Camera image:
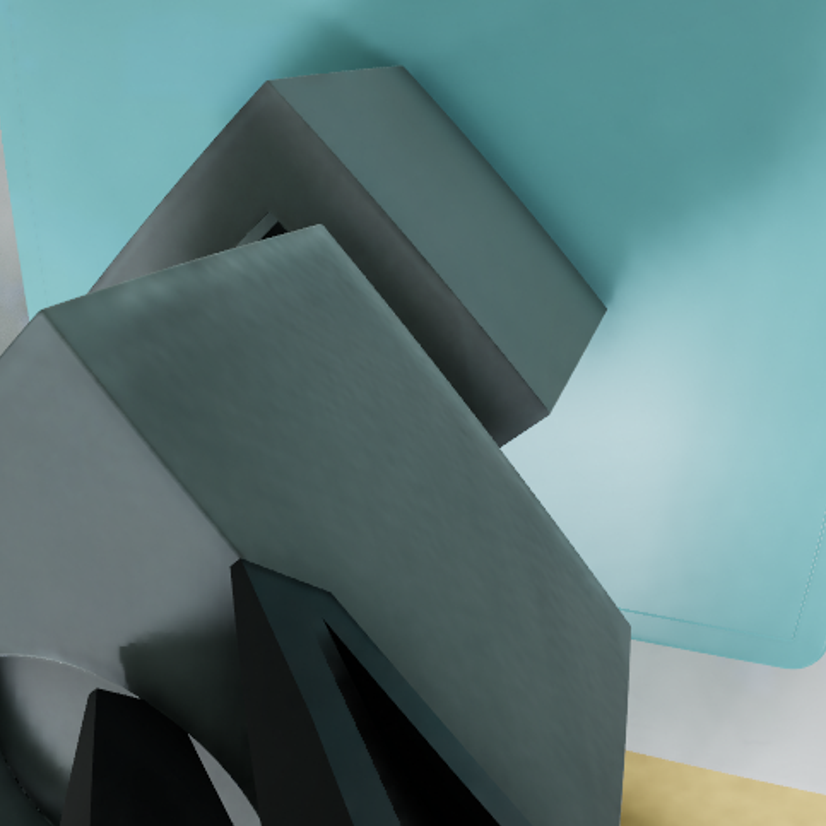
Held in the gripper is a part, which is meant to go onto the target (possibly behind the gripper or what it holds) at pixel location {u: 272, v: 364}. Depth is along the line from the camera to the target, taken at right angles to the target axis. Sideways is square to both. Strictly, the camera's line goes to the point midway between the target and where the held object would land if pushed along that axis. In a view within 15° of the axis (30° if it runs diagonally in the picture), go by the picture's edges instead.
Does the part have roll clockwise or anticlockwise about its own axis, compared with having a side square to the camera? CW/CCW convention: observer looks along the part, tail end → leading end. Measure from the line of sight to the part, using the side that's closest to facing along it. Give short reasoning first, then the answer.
Across its leading end, its midline runs from (152, 376) to (442, 729)
Square to the camera, that would run from (121, 416) to (482, 701)
So it's rolled about 14° clockwise
=> clockwise

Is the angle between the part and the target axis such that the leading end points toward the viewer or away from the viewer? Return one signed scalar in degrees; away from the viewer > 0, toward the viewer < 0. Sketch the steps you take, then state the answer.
Leading end at (301, 559)
50 mm back along its center line: (188, 703)
If it were straight, that would be at (159, 723)
The difference has a component of 32.0 px toward the viewer
At about 3.91 px/mm, that's 32.0 / 3.91 = 8.2 mm
Its tail end leans asin(8.2 / 50) = 9° that way, so its leading end points away from the viewer
=> 9

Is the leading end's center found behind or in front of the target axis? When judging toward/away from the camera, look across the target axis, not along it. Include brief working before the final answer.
Leading end at (301, 559), target at (272, 364)
Gap along the axis ≈ 39.0 mm
Pushed straight on, it lands at (377, 472)
Its miss has a component of 5.0 px toward the viewer
Scale that way ≈ 3.67 px/mm
Offset = 5.0 / 3.67 = 1.4 mm
=> in front

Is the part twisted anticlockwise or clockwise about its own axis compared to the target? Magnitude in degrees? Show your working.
Across its leading end, its midline runs from (152, 376) to (442, 729)
Matched to the target, that would run from (148, 379) to (446, 727)
So it's rolled about 1° clockwise
=> clockwise, 1 degree

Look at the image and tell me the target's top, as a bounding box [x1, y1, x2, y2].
[55, 77, 553, 596]

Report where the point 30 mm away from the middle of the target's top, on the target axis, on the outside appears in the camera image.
(202, 414)

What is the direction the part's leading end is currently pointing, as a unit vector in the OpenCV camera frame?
[0.29, -0.39, 0.87]
